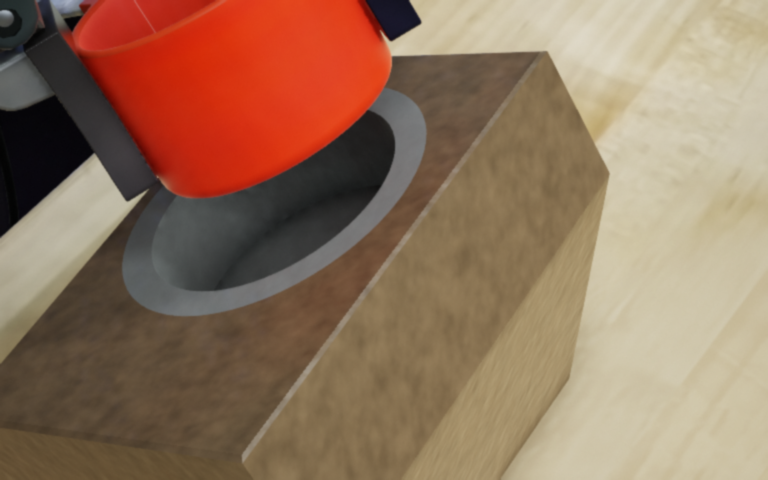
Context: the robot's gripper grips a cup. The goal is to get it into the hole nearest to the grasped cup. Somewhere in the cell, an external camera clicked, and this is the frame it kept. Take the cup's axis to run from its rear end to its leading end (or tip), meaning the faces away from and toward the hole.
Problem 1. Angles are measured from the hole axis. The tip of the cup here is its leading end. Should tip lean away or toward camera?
away
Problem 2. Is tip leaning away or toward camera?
toward
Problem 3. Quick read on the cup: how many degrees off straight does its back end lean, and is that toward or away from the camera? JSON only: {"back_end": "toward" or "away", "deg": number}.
{"back_end": "away", "deg": 8}
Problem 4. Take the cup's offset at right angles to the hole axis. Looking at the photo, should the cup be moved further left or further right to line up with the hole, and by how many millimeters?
Further left, 8.9 mm
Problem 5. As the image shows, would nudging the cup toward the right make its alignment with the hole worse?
Yes
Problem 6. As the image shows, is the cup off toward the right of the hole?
Yes
